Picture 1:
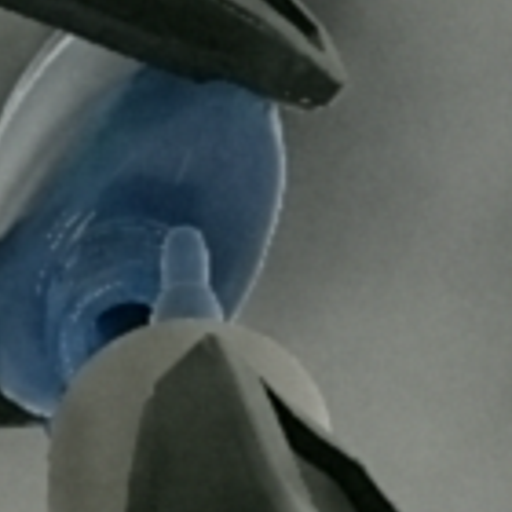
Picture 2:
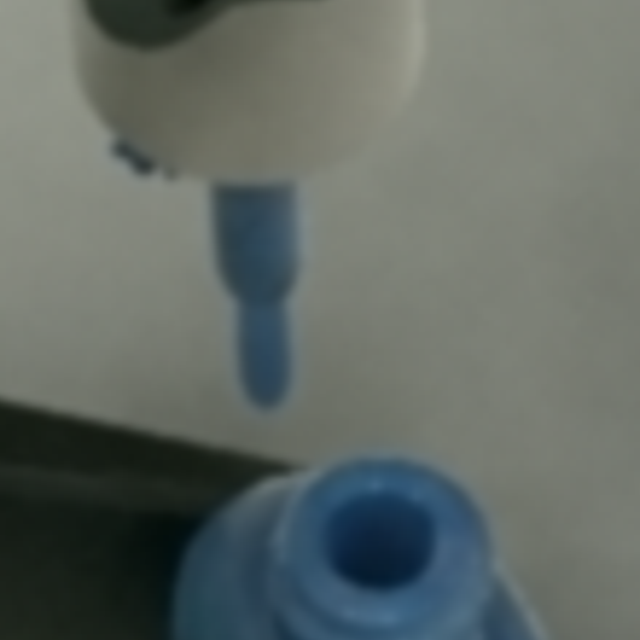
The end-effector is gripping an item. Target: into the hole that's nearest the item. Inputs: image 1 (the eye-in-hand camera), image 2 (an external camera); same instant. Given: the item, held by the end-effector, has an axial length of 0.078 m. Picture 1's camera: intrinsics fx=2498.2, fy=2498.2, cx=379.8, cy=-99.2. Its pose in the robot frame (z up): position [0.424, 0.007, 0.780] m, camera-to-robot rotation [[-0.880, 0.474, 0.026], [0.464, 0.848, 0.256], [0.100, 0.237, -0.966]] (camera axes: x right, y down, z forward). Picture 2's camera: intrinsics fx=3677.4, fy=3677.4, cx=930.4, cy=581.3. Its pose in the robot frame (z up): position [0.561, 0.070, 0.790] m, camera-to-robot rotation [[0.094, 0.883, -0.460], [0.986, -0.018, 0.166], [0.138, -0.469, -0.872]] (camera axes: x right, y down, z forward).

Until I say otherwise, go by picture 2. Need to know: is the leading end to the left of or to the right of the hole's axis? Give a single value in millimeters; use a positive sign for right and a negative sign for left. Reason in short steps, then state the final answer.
Leading end at [266, 401], hole at [380, 539]
Gap along the axis ≈ 2.1 mm
Pushed straight in, it lands at [267, 420]
Its miss has a component of 111.4 px left
Scale that way ≈ 17.95 px/mm
Offset = 111.4 / 17.95 = 6.2 mm
=> -6.2

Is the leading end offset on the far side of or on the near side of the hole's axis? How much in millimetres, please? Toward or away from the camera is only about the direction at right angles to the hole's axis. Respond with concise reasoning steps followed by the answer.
Picture 2: leading end at [266, 401], hole at [380, 539]
Picture 1: leading end at [183, 236], hole at [131, 343]
Let g be the gap along the axis, d the offset away from picture 2's camera, and s the offset to the right in picture 2
s ≈ -6.2 mm
In picture 2 it looks 7.6 mm out along the axis: 0.48 g + 0.88 d + 0.03 s = 7.6
In picture 1 it looks -7.5 mm out along the axis: 0.4 g - 0.43 d + 0.81 s = -7.5
Solving: g = 2.1 mm, d = 7.7 mm
=> Far side, 7.7 mm

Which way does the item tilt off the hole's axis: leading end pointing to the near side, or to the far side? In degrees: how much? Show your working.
If it were straight, the item would be seen about 31° from end-on
It's seen about 30° from end-on
Its back end leans 31 - 30 = 1° to the near side, so its leading end points to the far side
=> Far side, 1 degree
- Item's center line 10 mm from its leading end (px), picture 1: [185, 289]
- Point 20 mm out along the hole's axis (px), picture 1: [132, 466]
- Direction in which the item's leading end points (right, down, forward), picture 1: [-0.09, -0.23, 0.97]
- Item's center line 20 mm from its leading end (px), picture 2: [255, 206]
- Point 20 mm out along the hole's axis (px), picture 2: [382, 352]
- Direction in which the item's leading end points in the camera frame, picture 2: [-0.13, 0.46, 0.88]
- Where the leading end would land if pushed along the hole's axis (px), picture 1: [183, 225]
